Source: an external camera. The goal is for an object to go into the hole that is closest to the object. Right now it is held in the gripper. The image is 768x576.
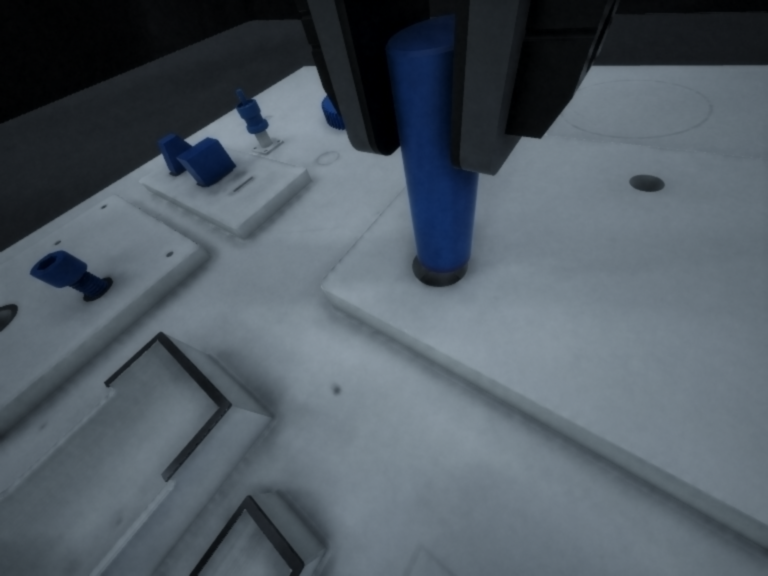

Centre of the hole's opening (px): (439, 264)
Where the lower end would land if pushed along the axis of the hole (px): (443, 259)
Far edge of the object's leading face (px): (443, 234)

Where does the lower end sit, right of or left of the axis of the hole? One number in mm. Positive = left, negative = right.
-1.3

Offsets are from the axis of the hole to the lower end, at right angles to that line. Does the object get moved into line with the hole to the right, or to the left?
left
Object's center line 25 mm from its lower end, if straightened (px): (443, 180)
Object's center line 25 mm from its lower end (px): (442, 181)

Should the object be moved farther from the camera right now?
No

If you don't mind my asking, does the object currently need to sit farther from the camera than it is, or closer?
closer
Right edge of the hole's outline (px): (467, 263)
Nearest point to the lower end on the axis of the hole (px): (439, 258)
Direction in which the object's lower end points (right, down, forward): [0.19, 0.55, 0.81]
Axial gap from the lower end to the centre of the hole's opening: 3.0 mm

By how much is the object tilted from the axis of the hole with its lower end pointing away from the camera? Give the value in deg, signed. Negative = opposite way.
1

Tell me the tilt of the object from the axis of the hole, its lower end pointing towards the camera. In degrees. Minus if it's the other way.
-1
